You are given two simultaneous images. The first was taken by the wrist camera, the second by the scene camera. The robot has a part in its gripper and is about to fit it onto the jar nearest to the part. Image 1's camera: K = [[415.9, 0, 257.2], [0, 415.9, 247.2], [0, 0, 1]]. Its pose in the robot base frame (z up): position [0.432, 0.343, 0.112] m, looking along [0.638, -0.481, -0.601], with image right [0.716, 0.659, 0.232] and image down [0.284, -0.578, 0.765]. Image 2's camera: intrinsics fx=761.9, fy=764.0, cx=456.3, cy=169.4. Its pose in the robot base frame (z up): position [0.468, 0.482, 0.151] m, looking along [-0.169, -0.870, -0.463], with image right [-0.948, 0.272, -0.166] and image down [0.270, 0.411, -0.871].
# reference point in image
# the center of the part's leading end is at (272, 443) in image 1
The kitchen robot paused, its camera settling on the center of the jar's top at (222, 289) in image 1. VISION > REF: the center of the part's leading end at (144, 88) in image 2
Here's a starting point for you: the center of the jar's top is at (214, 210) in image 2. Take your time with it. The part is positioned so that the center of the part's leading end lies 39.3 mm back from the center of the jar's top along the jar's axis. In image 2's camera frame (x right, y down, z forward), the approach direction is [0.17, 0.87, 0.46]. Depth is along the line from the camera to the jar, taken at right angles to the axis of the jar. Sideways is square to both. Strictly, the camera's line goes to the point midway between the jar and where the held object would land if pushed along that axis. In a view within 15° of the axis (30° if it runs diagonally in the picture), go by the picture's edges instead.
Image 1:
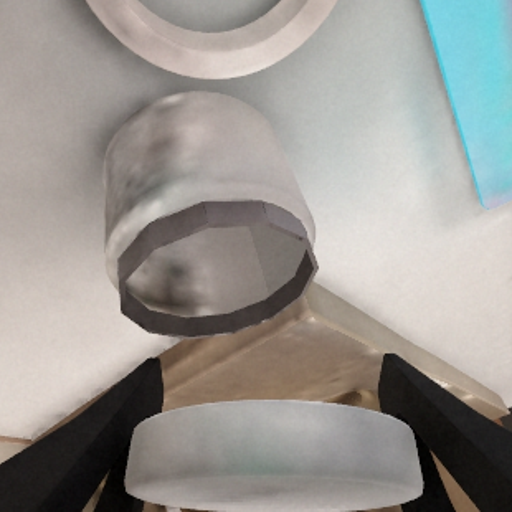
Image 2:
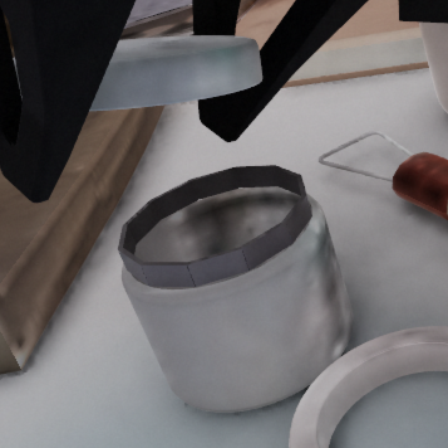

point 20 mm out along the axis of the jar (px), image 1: (237, 358)
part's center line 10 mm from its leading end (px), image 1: (272, 494)
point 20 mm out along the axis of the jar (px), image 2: (191, 148)
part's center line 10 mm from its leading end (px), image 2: (138, 50)
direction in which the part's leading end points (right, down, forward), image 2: [0.05, 0.96, 0.27]
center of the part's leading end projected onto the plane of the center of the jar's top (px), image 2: (193, 214)
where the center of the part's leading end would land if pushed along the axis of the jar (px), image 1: (236, 296)

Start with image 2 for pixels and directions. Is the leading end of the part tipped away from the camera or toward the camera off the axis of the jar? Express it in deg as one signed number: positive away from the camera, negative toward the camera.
-8

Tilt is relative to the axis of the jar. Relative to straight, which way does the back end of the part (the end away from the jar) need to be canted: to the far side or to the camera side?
Camera side

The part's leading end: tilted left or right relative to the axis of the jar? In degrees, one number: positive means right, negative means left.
-11
